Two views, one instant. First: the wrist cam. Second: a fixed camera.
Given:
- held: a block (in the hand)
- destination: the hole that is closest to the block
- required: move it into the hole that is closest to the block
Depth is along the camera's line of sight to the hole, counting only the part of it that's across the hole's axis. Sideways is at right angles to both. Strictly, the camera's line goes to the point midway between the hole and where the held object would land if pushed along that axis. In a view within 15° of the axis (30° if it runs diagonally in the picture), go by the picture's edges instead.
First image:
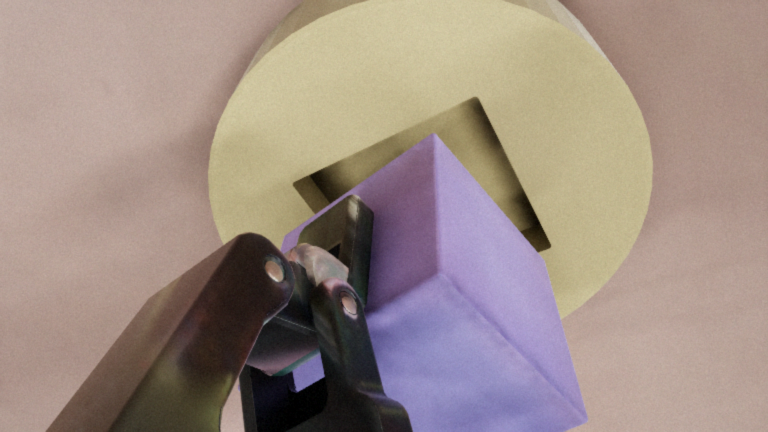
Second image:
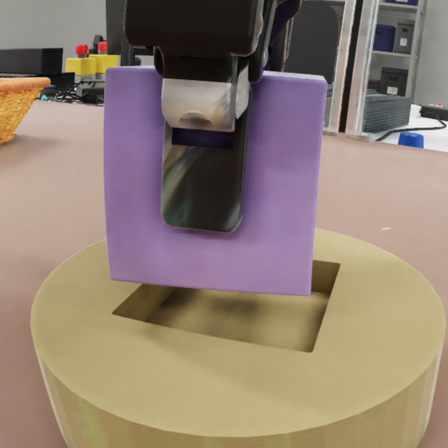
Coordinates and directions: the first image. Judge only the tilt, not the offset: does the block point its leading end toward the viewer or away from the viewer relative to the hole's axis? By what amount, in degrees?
away, 1°
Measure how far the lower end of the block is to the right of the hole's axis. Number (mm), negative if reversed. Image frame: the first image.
-4
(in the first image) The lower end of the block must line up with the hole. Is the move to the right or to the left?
right
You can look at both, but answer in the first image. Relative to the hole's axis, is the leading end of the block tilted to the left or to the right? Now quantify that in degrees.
right, 1°
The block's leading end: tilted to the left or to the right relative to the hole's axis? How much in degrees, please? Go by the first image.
right, 1°
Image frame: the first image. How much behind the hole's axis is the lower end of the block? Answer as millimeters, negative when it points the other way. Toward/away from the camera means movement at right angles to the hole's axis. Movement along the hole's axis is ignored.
3
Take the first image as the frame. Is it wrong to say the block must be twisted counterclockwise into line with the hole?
Yes
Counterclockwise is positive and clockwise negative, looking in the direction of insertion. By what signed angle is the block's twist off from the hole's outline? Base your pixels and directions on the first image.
+11°
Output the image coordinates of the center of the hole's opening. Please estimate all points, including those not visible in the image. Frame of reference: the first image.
(425, 216)
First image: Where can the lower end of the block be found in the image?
(414, 247)
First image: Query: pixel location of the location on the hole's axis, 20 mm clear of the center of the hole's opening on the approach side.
(427, 254)
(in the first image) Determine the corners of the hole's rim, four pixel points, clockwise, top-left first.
(291, 183), (476, 95), (552, 247), (387, 307)
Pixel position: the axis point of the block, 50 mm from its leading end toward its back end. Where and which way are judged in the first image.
(413, 371)
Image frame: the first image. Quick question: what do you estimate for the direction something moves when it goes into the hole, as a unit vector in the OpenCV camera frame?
[0.04, -0.60, 0.80]
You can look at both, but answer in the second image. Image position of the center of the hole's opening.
(237, 287)
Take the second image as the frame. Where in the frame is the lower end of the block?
(222, 252)
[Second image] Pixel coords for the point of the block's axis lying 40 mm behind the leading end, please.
(226, 135)
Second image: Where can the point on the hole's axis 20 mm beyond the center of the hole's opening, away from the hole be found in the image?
(236, 233)
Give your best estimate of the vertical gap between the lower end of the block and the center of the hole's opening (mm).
13 mm
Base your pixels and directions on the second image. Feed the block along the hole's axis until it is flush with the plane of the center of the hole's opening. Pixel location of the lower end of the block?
(223, 285)
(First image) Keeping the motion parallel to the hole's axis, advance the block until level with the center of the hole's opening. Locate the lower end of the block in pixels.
(414, 223)
